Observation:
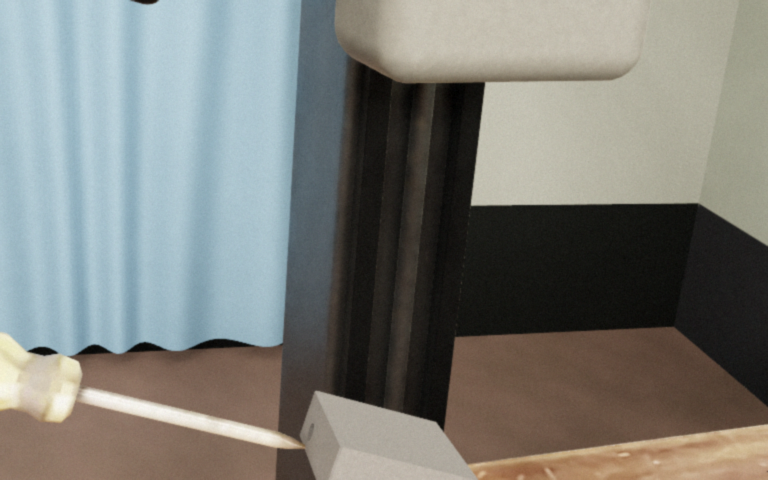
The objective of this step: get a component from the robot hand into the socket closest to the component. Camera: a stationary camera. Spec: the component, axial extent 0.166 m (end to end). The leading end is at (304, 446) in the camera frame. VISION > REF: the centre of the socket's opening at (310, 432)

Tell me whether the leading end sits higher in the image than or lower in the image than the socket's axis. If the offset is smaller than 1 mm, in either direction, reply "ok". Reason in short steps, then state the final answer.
Leading end at (304, 446), socket at (310, 432)
Gap along the axis ≈ 0.8 mm
Pushed straight in, it lands at (307, 447)
Its miss has a component of 15.4 px down in the image
Scale that way ≈ 3.32 px/mm
Offset = 15.4 / 3.32 = 4.6 mm
=> Lower
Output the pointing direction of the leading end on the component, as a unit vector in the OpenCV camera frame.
[0.93, 0.27, 0.26]
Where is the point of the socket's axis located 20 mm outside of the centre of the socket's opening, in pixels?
(248, 416)
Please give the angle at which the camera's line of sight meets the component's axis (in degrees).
76°
